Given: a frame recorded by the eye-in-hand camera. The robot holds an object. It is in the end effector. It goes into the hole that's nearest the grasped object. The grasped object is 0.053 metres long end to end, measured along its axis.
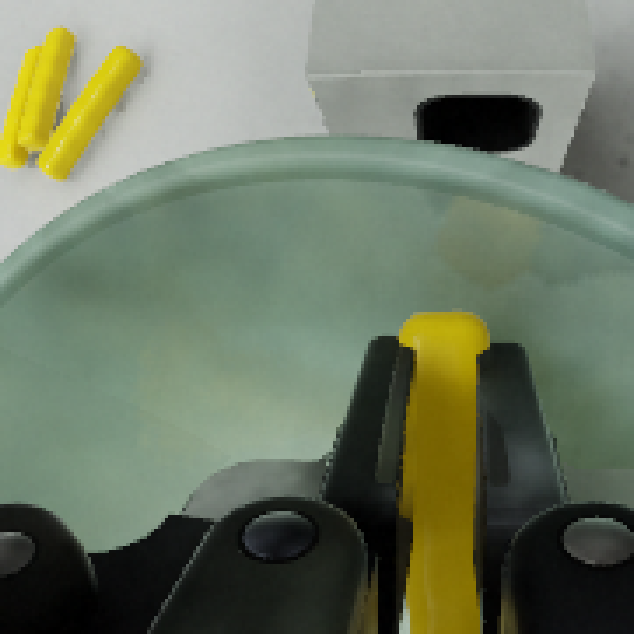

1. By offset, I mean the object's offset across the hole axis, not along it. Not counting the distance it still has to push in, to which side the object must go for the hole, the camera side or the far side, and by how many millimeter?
To the far side, 5.5 mm.
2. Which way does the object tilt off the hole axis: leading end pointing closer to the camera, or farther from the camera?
closer
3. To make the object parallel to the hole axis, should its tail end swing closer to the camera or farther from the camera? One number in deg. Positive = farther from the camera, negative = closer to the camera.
-10
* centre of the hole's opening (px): (477, 126)
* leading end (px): (443, 311)
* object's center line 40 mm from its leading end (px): (450, 601)
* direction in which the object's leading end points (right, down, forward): [-0.02, -1.00, 0.07]
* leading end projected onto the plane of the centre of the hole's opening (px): (441, 109)
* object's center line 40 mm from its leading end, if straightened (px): (448, 619)
